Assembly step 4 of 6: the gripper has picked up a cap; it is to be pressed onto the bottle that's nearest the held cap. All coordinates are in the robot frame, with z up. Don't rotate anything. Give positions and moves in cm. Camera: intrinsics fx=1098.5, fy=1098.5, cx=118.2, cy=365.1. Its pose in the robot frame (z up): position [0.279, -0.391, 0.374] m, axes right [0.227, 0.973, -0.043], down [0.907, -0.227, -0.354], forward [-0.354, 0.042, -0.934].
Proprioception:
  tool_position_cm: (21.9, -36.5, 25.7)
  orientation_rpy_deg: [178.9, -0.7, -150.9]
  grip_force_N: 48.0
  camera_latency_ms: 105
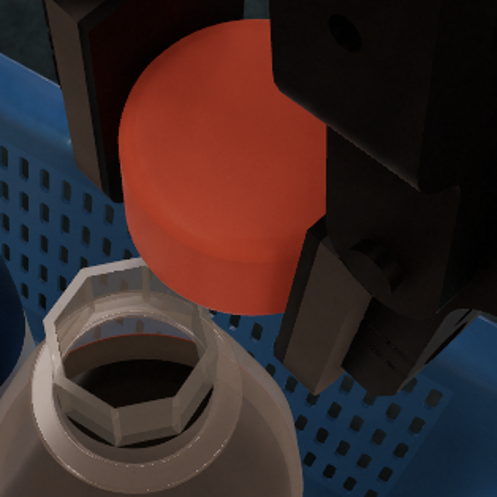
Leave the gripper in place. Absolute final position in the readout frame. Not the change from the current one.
(21.9, -36.5, 25.7)

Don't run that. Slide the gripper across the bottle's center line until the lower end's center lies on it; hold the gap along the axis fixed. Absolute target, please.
(22.2, -38.1, 25.7)

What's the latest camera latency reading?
105 ms
